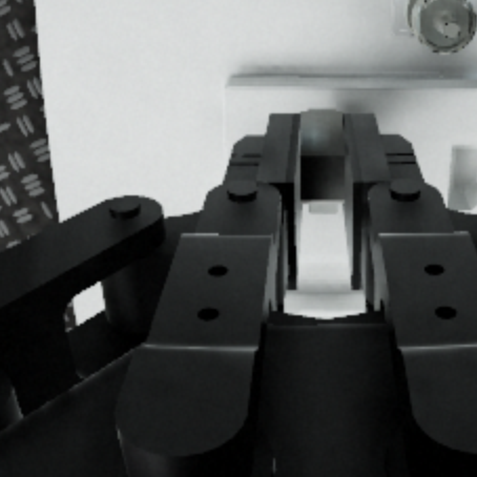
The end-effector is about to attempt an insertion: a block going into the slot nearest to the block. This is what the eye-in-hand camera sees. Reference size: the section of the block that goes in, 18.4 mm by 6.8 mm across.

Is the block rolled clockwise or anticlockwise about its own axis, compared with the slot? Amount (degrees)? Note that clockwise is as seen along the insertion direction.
Anticlockwise, 0.6 degrees
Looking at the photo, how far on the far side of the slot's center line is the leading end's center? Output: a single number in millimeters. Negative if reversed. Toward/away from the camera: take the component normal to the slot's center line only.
-12.3
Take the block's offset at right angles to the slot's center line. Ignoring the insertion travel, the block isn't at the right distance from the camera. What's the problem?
It's too close to the camera.
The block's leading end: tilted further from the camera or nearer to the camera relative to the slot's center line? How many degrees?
Further, 7.2 degrees
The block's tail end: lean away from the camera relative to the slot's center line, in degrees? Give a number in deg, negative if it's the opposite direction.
-7.2
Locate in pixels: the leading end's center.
[322, 146]
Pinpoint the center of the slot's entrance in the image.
[323, 179]
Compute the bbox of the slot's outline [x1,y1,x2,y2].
[308, 143, 339, 213]
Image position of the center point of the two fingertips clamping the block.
[322, 167]
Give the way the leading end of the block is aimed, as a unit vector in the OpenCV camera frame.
[-0.01, -0.18, 0.98]
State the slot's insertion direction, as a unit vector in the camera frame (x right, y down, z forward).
[-0.01, -0.30, 0.95]
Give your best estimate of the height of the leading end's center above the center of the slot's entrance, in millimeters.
7.6 mm
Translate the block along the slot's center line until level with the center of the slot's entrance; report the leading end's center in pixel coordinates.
[322, 134]
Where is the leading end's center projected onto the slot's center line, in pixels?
[323, 192]
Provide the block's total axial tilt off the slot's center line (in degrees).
7.2 degrees
